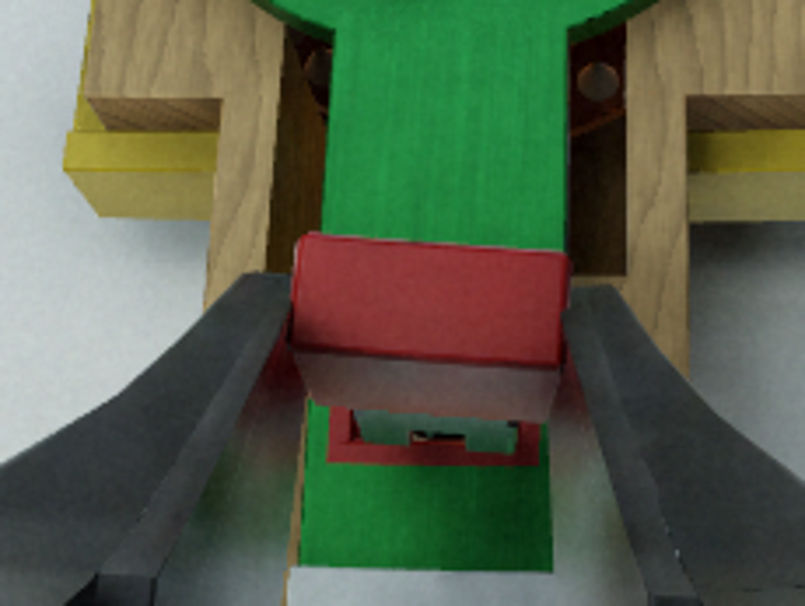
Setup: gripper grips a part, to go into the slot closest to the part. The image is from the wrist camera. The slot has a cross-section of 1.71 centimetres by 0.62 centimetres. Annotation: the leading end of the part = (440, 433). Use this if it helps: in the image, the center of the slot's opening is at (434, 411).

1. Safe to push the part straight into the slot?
Not yet. Swing the part's tail end 4.4 degrees to the left, pivoting on its lower end. Turn it 2.7 degrees anticlockwise, as seen from its tail end. Move the part 1 mm to the left and 3 mm toward the top of the picture. Then slide it straight in.
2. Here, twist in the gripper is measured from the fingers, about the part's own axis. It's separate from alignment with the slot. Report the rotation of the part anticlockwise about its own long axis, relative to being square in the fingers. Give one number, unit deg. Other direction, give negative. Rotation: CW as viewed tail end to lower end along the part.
-2.1
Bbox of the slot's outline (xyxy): [352, 381, 516, 442]
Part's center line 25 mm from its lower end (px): (436, 379)
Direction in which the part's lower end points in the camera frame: [0.02, 0.47, 0.88]
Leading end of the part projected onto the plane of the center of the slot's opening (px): (442, 438)
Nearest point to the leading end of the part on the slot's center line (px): (432, 406)
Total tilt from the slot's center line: 4.7 degrees
